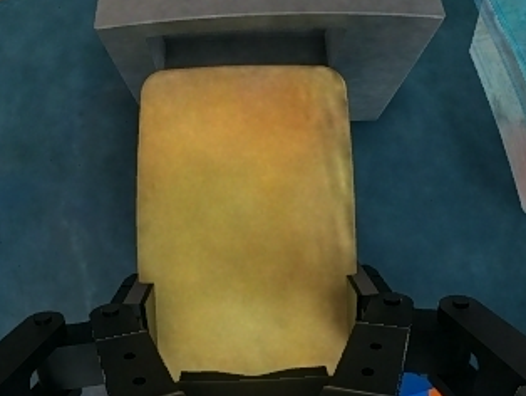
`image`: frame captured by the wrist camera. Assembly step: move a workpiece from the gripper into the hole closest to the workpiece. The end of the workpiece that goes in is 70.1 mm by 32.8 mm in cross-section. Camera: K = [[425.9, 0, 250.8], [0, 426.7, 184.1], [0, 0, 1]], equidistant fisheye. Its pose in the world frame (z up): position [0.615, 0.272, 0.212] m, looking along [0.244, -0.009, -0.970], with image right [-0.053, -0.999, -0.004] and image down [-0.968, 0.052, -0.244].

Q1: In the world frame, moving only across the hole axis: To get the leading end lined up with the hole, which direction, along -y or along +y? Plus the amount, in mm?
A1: -y, 2 mm
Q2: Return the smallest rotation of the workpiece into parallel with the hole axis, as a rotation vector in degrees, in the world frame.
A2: [0, 5, 1]
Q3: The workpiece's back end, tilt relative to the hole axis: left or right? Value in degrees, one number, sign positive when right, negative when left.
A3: -0.9
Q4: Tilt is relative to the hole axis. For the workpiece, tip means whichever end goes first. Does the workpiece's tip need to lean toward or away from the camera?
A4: It needs to lean away from the camera.
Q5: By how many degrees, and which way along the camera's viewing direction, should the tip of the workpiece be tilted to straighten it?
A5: 5.3° away from the camera
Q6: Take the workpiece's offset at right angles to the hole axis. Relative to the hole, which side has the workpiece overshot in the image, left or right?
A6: Left
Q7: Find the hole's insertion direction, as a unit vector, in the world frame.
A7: [1.00, 0.00, 0.00]
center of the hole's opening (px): (246,55)
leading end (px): (241,82)
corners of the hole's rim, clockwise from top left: (143,37), (347,27), (331,73), (161,82)
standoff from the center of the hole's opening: 12 mm
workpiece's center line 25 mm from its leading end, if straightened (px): (244,145)
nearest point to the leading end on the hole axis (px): (247,81)
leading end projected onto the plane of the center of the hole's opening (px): (240,55)
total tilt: 5.4°
